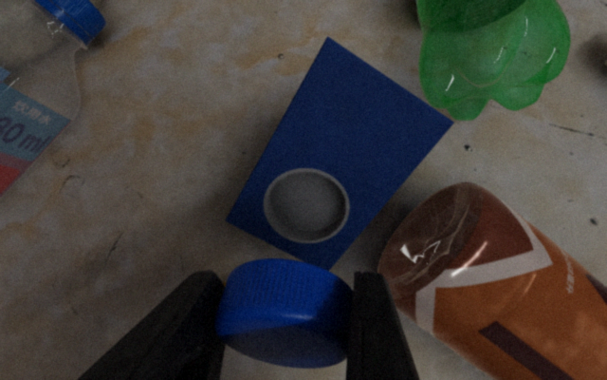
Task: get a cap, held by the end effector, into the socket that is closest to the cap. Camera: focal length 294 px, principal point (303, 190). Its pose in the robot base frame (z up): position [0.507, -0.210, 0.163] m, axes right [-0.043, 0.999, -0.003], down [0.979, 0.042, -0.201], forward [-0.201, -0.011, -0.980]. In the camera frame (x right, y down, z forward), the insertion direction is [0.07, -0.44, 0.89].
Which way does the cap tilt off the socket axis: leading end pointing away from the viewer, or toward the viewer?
toward
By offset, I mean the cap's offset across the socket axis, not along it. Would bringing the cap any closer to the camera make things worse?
Yes
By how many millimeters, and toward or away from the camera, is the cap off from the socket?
4.4 mm toward the camera.
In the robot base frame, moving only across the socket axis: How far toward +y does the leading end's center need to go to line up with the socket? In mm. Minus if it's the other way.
0.8
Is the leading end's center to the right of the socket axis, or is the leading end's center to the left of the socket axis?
left
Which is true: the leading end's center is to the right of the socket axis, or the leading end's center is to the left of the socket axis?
left
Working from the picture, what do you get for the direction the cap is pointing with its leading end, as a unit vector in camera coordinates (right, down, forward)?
[0.14, -0.68, 0.72]
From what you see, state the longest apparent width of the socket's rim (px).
79 px
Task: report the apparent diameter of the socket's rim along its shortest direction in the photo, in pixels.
68 px
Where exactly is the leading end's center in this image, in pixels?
(290, 295)
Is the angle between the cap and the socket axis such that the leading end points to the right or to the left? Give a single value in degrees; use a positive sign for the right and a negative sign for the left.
2
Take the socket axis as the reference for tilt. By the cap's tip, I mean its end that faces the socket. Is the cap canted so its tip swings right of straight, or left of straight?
Right
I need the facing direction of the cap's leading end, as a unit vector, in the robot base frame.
[-0.82, 0.10, -0.57]
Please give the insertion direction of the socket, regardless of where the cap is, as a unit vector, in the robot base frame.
[-0.62, 0.04, -0.79]
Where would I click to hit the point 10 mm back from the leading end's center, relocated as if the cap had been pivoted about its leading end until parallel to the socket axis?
(284, 333)
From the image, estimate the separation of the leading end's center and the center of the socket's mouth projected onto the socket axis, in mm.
48.0 mm
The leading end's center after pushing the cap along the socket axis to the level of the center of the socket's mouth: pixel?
(304, 197)
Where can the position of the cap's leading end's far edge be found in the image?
(287, 321)
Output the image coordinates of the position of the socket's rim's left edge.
(267, 202)
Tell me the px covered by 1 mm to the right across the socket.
2.6
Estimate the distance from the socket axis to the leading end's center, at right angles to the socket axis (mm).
4.5 mm
